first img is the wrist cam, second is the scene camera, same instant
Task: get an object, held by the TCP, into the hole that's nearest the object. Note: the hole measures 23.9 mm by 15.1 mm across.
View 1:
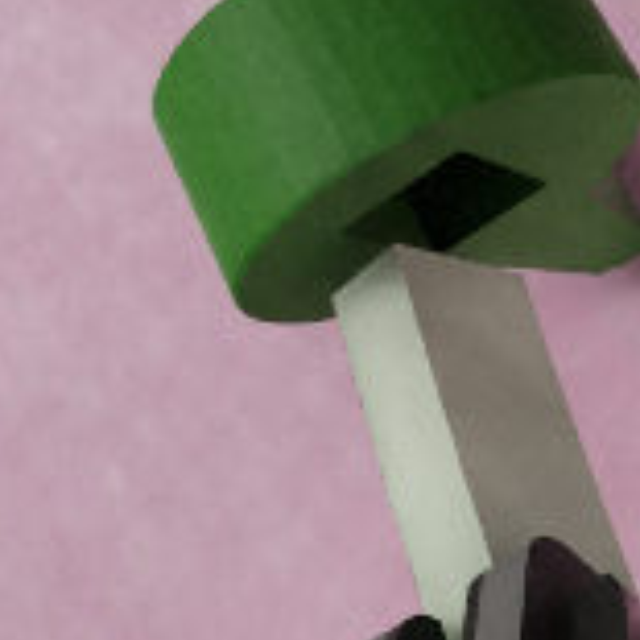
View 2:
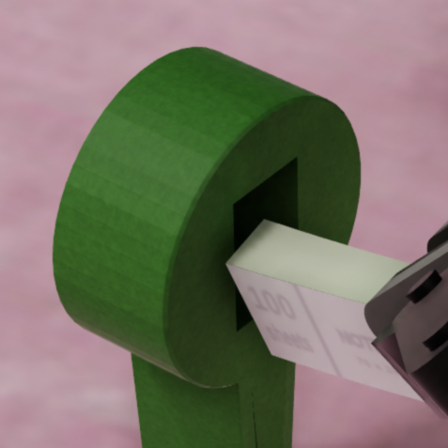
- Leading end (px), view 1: (429, 285)
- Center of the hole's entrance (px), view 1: (447, 207)
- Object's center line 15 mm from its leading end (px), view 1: (477, 417)
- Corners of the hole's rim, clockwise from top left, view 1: (335, 234), (459, 149), (549, 183), (437, 257)
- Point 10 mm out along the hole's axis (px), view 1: (493, 293)
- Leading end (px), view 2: (267, 287)
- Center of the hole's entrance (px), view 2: (266, 244)
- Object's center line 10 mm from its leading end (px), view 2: (318, 300)
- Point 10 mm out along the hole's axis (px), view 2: (319, 269)
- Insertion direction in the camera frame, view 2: [-0.75, -0.35, 0.55]
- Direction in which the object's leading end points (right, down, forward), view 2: [-0.70, -0.17, 0.69]
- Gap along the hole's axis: 5 mm
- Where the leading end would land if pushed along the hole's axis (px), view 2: (240, 274)
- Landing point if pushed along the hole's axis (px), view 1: (406, 241)
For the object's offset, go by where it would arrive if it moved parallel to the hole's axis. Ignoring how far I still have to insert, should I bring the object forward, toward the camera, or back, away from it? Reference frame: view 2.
I should bring it back.
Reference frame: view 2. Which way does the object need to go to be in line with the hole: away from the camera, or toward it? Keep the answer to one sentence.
It needs to go away from the camera.
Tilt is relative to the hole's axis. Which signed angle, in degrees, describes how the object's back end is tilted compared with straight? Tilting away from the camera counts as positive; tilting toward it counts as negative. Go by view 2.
-11°
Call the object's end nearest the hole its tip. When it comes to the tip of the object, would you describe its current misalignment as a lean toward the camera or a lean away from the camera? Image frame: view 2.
Away
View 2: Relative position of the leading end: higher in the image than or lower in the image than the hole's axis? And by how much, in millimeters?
6 mm lower
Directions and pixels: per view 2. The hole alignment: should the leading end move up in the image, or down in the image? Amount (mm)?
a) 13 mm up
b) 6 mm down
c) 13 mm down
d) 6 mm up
d
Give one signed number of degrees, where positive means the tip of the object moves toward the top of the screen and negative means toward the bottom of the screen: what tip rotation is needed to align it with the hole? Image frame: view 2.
8
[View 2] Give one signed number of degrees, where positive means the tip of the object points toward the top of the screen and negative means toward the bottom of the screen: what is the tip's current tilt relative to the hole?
-8
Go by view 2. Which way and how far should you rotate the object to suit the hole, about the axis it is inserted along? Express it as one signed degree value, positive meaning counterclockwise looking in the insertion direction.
-14°
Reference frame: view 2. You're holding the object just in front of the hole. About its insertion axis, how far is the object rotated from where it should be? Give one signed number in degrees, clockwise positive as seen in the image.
-14°
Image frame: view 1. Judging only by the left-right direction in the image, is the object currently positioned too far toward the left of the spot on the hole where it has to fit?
Yes
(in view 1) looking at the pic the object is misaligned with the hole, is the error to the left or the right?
to the left
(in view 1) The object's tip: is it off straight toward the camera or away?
Away, by 12°.
